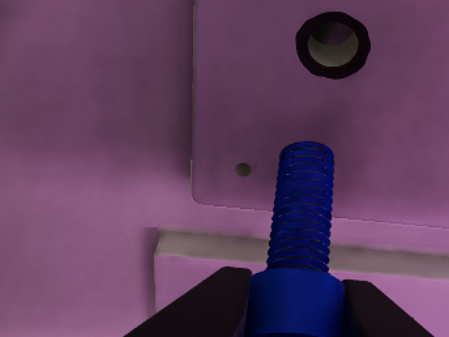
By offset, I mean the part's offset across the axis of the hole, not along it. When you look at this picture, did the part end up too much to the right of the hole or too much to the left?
left
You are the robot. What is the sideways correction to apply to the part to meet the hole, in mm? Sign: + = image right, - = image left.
+4.6 mm
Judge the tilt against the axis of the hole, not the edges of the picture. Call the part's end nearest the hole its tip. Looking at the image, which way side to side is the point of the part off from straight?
Right
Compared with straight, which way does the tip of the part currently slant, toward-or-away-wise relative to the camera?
Toward the camera
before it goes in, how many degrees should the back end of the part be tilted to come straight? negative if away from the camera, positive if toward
+21°
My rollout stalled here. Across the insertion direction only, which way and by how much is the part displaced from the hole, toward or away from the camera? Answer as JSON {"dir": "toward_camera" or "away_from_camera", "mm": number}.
{"dir": "away_from_camera", "mm": 8.0}
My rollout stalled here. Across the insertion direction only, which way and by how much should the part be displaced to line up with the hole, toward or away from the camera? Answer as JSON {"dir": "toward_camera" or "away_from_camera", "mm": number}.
{"dir": "toward_camera", "mm": 8.0}
